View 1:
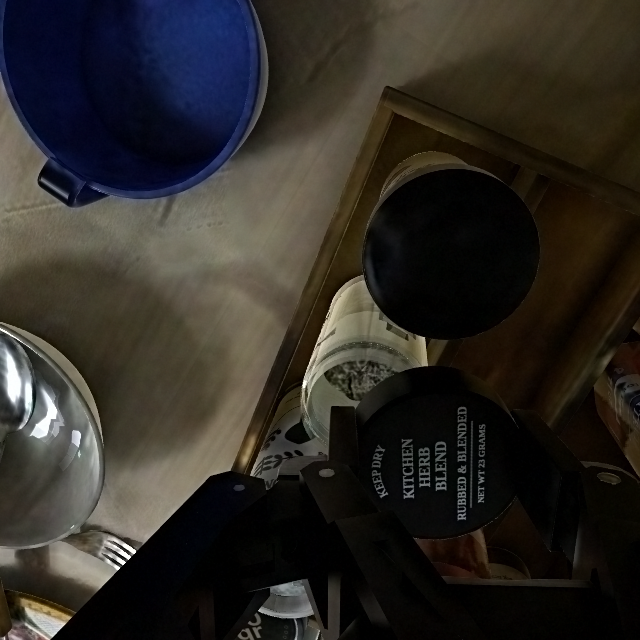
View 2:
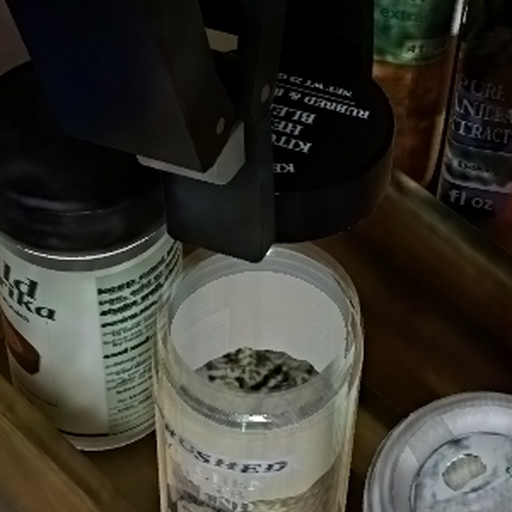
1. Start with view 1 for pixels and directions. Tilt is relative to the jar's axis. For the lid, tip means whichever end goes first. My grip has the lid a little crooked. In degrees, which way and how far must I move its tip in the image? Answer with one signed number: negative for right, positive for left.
-6.7°
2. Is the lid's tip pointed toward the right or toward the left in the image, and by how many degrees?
Toward the left, 6.7°
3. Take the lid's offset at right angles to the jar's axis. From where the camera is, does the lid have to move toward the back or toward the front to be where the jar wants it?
back
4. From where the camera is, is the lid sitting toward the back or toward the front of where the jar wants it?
front
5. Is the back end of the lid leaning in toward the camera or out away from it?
toward
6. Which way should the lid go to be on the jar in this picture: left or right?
left
